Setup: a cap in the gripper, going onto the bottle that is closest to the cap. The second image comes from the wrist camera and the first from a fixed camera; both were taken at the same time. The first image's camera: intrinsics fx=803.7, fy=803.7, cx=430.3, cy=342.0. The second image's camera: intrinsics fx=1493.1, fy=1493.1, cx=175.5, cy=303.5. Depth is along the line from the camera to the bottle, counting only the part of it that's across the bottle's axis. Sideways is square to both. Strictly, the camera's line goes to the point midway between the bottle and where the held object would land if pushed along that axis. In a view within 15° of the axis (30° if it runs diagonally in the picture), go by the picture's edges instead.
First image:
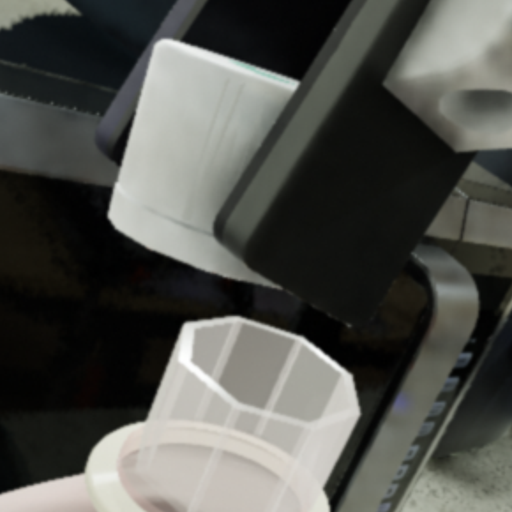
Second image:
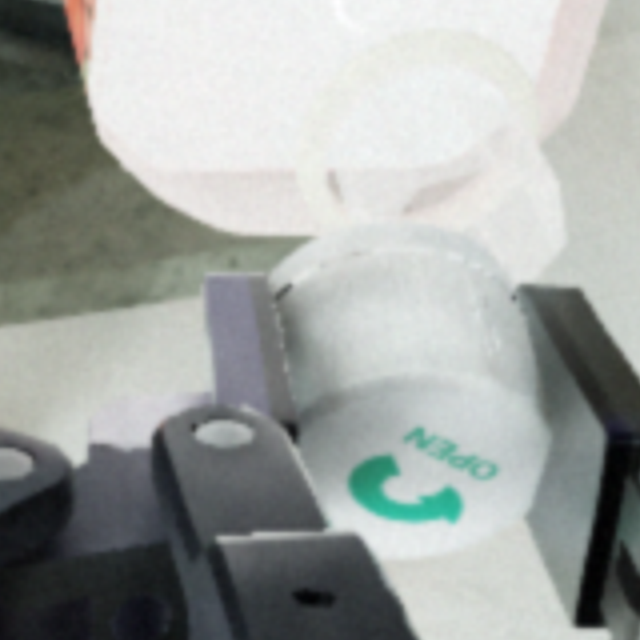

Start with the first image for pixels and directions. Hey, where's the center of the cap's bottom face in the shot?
[235, 252]
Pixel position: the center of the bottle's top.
[272, 368]
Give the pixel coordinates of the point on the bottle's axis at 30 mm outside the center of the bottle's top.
[367, 156]
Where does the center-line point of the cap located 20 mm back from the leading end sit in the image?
[277, 102]
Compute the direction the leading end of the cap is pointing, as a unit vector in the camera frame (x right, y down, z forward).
[-0.33, 0.90, 0.29]
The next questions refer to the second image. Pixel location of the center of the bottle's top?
[467, 243]
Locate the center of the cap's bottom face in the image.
[380, 322]
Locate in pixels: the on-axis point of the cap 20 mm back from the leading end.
[400, 452]
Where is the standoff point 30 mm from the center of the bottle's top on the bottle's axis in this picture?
[549, 421]
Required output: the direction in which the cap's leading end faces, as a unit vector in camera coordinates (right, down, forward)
[0.00, -0.68, 0.74]
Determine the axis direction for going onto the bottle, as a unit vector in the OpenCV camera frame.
[-0.14, -0.65, 0.74]
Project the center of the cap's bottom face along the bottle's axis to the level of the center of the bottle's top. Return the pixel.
[361, 269]
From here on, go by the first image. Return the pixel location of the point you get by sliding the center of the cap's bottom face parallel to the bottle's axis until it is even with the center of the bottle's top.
[211, 313]
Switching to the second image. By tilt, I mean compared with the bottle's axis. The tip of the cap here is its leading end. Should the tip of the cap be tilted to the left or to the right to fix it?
The tip should be tilted to the left.
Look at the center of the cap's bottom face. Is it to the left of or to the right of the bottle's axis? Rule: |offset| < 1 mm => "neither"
left
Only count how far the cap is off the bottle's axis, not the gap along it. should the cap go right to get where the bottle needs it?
yes
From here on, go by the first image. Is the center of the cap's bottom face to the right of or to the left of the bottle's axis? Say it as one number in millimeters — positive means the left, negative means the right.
+10.1
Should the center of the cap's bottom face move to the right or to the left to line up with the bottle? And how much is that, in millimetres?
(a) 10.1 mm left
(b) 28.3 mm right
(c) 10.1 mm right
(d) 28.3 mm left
c
